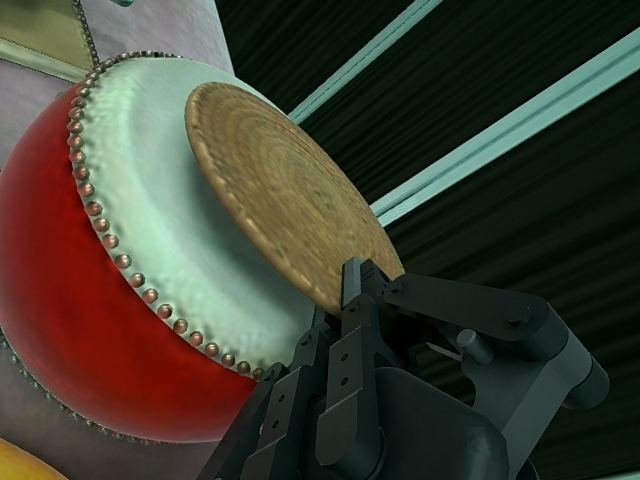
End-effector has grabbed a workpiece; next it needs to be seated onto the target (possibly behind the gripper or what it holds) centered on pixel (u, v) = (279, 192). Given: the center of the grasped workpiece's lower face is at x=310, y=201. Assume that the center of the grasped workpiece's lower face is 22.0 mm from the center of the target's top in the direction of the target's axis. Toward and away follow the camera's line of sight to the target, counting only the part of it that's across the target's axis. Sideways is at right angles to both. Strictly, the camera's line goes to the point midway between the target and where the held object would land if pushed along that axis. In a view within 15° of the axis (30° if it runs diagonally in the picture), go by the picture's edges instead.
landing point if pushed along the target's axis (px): x=281, y=223

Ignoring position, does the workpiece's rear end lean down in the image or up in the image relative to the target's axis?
up

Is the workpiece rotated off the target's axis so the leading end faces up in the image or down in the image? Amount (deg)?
down, 4°
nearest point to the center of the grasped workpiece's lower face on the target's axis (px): x=307, y=171
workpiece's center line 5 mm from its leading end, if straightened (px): x=317, y=196
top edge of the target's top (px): x=175, y=56

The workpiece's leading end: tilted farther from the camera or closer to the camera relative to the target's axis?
closer

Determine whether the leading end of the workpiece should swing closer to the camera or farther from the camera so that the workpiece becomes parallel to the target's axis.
farther

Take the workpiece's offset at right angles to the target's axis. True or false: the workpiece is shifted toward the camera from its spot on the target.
True

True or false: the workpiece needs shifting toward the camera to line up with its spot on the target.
False
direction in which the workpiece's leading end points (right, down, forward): [-0.73, 0.58, 0.37]
